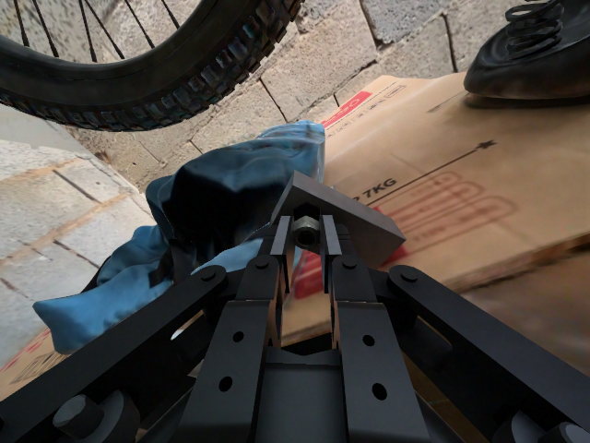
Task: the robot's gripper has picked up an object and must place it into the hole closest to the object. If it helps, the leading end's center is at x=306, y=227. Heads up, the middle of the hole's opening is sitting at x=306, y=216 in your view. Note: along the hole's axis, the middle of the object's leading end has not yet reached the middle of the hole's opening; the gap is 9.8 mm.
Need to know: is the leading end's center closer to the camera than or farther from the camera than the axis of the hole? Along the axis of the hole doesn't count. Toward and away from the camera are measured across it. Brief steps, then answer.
Leading end at x=306, y=227, hole at x=306, y=216
Gap along the axis ≈ 9.8 mm
Pushed straight in, it lands at x=306, y=219
Its miss has a component of 2.7 px farther from the camera
Scale that way ≈ 1.38 px/mm
Offset = 2.7 / 1.38 = 2.0 mm
Final answer: farther
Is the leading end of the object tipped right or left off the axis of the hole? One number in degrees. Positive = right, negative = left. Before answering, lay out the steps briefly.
Leading end at x=306, y=227
10 mm back along its center line: x=306, y=237
If it were straight, that would be at x=306, y=238
The difference has a component of 0.2 px left
At about 1.86 px/mm, that's 0.2 / 1.86 = 0.1 mm
Its back end leans asin(0.1 / 10) = 1° that way, so its leading end points right
Final answer: 1
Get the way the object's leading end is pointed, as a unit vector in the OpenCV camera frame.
[0.05, -0.48, 0.87]
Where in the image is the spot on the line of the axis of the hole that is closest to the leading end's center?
x=306, y=225
